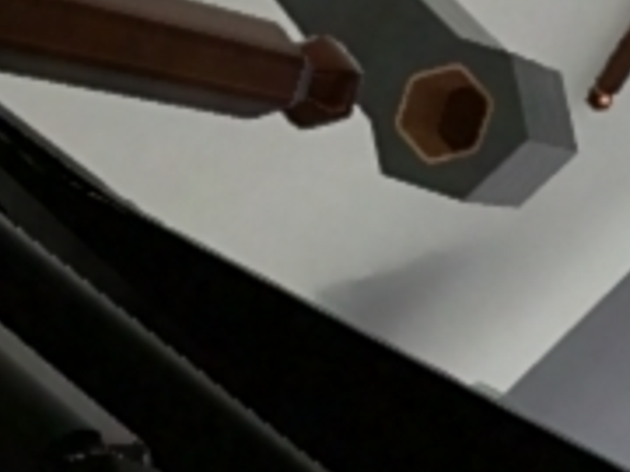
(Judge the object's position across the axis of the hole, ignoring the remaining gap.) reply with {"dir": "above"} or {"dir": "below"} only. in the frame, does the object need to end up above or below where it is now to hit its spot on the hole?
{"dir": "above"}

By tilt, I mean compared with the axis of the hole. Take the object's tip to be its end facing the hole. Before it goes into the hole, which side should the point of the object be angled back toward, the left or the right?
It should be angled back toward the left.

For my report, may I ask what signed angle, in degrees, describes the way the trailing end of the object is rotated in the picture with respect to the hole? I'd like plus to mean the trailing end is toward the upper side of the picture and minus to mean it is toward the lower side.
+3°

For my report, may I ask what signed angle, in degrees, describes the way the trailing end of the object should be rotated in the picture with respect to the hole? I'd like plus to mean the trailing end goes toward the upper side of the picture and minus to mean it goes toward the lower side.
-3°

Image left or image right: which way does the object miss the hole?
Image right

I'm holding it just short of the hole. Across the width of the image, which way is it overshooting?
To the right.
